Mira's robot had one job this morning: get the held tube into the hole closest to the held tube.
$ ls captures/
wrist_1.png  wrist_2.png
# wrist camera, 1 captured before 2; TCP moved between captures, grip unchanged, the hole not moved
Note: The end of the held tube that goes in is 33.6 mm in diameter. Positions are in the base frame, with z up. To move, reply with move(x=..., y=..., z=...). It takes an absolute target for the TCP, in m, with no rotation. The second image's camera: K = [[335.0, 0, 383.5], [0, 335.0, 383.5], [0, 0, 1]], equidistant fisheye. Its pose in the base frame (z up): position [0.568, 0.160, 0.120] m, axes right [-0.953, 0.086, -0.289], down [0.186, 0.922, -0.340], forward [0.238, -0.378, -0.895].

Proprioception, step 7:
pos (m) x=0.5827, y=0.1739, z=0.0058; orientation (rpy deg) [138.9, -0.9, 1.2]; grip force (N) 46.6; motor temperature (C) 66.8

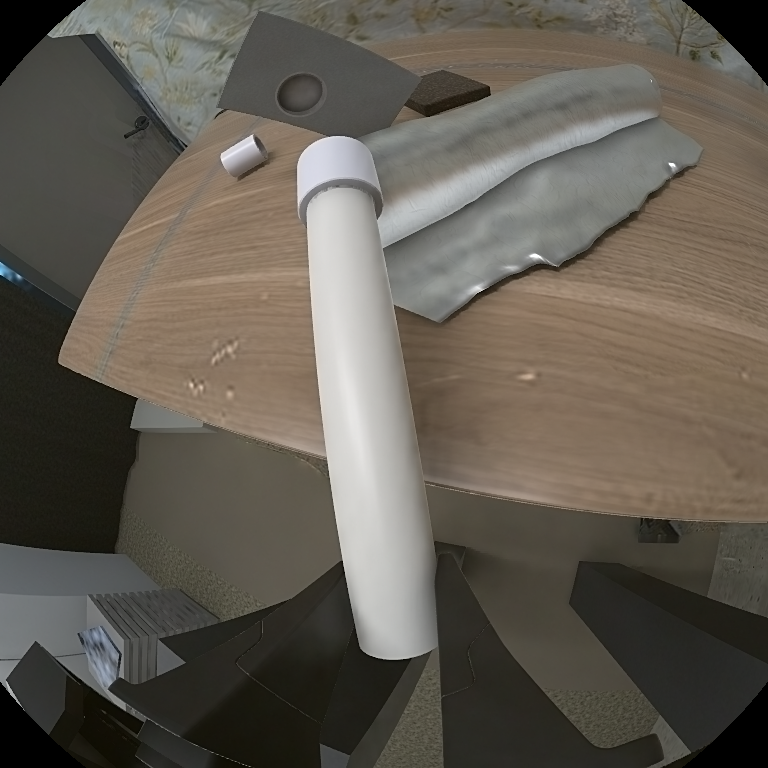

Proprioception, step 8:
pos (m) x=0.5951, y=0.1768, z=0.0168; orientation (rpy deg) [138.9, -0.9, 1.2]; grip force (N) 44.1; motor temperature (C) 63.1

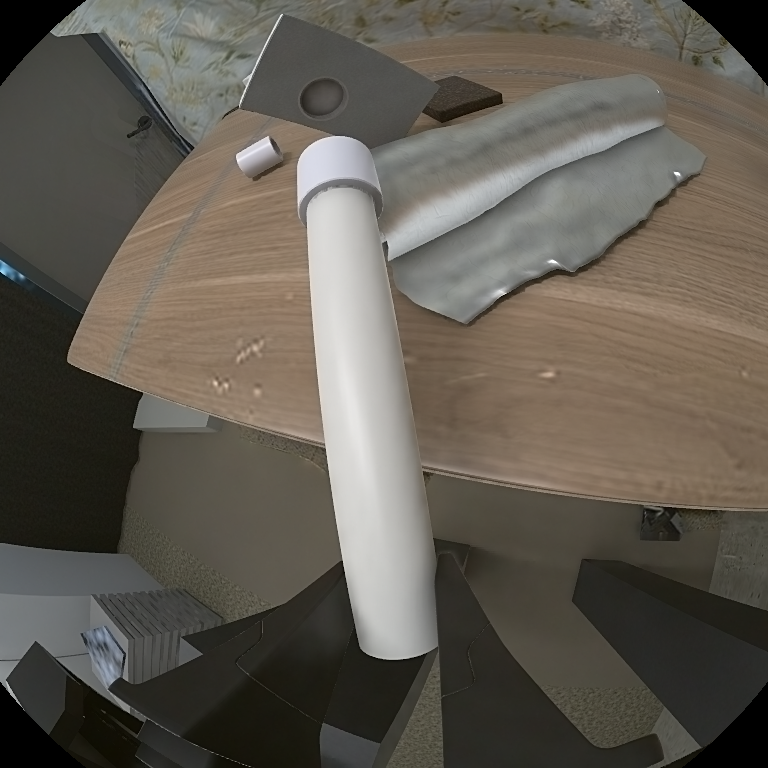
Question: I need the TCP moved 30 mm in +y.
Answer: move(x=0.5951, y=0.2068, z=0.0168)
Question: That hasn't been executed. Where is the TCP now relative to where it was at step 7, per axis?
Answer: x=0.0124, y=0.0029, z=0.0110
